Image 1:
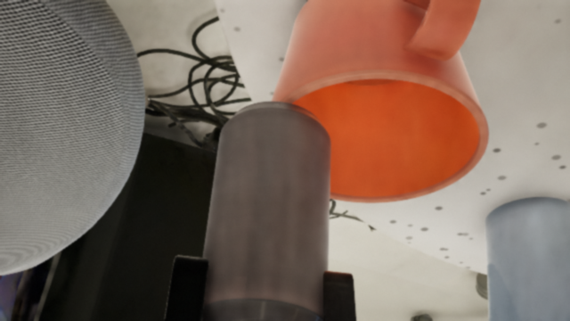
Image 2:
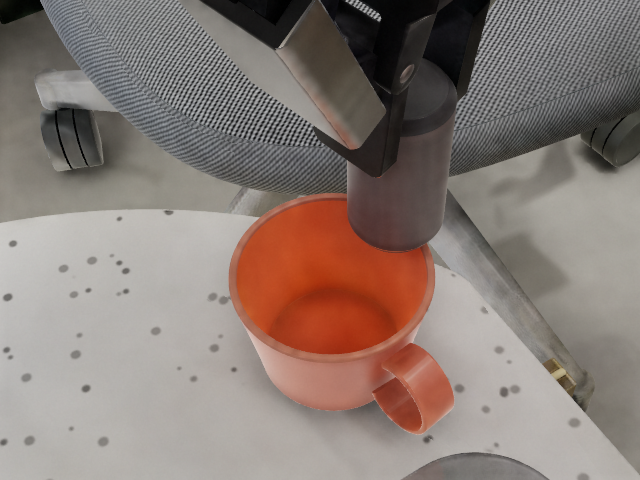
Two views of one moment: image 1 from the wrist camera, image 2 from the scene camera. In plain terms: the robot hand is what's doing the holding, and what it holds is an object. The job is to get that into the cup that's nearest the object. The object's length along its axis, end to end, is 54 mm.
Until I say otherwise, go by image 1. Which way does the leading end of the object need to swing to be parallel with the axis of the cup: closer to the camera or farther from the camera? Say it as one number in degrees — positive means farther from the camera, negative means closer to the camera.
0

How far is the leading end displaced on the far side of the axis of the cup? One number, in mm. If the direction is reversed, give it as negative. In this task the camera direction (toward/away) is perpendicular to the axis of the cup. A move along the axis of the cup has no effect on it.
-6.9

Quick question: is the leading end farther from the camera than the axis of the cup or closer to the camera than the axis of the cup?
closer

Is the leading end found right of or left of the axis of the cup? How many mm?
left, 24.7 mm

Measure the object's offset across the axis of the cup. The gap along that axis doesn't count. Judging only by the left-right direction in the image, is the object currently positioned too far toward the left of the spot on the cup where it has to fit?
Yes
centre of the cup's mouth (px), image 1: [372, 148]
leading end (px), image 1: [276, 130]
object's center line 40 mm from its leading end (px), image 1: [264, 278]
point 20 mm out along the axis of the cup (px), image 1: [374, 215]
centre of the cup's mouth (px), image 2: [331, 271]
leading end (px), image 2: [394, 220]
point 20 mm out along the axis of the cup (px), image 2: [330, 227]
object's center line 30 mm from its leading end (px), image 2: [398, 150]
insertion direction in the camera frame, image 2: [0.03, 0.61, 0.79]
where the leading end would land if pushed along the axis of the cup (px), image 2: [394, 220]
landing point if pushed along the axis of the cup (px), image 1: [276, 130]
